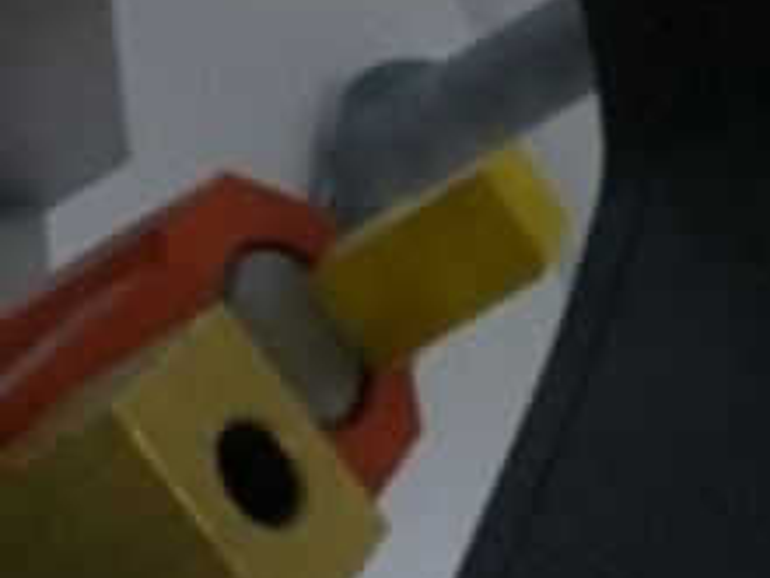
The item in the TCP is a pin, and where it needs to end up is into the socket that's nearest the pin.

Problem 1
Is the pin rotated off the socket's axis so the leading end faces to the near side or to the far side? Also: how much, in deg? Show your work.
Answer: Leading end at (345, 180)
10 mm back along its center line: (465, 108)
If it were straight, that would be at (459, 111)
The difference has a component of 7.8 px to the far side
At about 6.15 px/mm, that's 7.8 / 6.15 = 1.3 mm
Its back end leans asin(1.3 / 10) = 7° that way, so its leading end points to the near side
=> 7° to the near side
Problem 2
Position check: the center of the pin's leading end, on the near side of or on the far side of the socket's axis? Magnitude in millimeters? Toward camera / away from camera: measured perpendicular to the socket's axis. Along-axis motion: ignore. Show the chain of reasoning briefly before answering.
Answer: Leading end at (345, 180), socket at (261, 471)
Gap along the axis ≈ 21.6 mm
Pushed straight in, it lands at (99, 330)
Its miss has a component of 66.8 px to the near side
Scale that way ≈ 8.41 px/mm
Offset = 66.8 / 8.41 = 7.9 mm
=> 7.9 mm to the near side
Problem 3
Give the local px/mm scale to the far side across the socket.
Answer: 8.0
